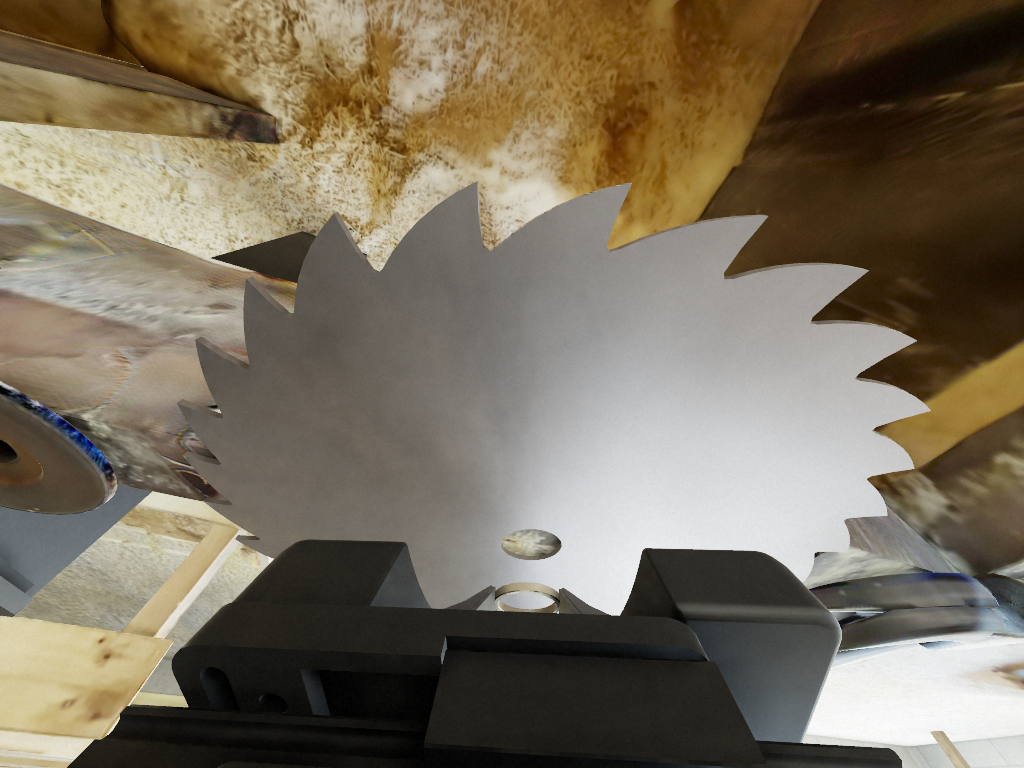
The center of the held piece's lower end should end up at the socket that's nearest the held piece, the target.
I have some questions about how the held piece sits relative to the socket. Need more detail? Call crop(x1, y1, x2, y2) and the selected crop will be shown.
crop(450, 510, 590, 650)
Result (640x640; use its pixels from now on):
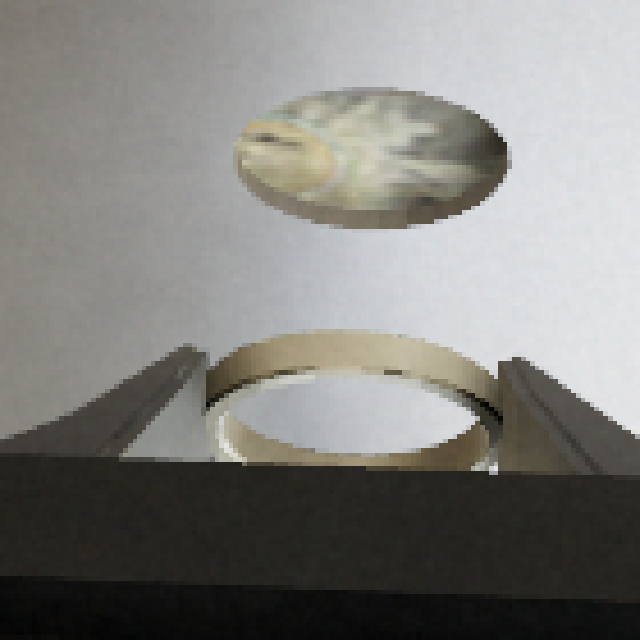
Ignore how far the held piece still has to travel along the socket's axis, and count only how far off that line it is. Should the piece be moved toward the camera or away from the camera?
toward the camera
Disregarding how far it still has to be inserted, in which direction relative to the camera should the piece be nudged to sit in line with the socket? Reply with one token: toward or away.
toward
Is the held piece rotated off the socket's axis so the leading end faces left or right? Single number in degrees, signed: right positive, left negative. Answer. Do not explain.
0.9
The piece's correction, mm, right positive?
2.4 mm
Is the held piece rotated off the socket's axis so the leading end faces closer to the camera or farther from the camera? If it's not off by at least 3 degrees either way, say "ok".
ok
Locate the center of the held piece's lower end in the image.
(352, 400)
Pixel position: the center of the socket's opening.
(371, 162)
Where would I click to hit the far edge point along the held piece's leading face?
(354, 462)
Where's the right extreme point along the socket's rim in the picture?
(511, 163)
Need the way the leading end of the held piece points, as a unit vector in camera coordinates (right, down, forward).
[0.04, -0.56, 0.83]
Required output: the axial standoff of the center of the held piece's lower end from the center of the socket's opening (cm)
2.15 cm
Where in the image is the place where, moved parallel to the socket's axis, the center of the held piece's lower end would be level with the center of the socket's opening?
(349, 179)
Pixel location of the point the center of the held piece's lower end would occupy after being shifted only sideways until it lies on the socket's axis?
(376, 385)
